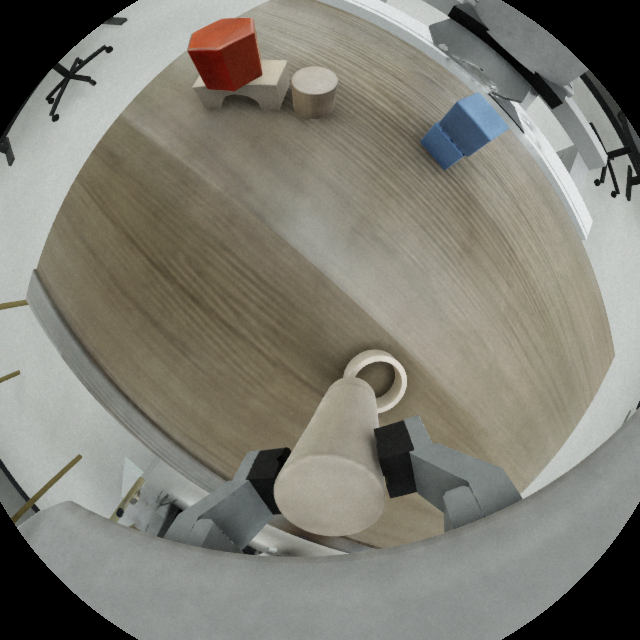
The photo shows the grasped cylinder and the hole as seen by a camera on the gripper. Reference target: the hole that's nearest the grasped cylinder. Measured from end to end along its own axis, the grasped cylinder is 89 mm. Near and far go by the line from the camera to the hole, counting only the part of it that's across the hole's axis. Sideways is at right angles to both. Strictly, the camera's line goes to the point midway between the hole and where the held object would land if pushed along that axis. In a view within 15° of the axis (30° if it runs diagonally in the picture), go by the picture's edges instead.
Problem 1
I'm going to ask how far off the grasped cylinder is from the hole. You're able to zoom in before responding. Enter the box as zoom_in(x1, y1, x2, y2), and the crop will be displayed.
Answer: zoom_in(250, 290, 530, 570)
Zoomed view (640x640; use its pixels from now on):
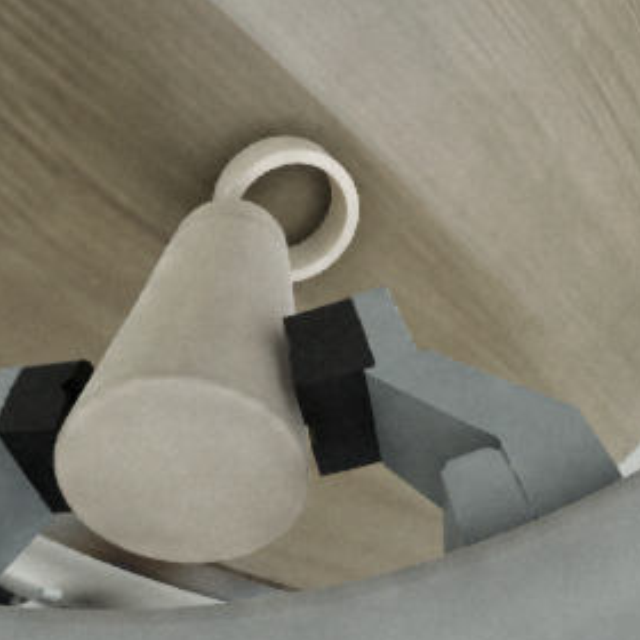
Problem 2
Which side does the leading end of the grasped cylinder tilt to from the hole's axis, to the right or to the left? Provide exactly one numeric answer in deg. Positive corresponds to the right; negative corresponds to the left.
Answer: 7
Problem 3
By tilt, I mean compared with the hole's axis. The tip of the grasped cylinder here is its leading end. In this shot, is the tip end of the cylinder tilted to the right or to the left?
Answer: It's tilted to the right.
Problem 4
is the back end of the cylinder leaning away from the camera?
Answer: no
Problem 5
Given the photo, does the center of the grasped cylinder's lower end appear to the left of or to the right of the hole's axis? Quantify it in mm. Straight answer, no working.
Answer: left, 18.8 mm
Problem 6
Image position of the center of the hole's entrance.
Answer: (291, 219)
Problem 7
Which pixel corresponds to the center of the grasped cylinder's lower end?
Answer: (229, 254)
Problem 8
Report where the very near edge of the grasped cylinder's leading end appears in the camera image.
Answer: (205, 202)
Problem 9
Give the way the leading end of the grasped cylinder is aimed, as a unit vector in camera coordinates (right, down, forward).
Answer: [0.17, 0.02, 0.99]
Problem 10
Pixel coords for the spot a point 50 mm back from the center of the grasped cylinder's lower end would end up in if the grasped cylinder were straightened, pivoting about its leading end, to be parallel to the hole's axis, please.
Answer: (271, 378)
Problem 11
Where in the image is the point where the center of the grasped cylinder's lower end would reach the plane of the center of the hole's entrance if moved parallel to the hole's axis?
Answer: (221, 232)
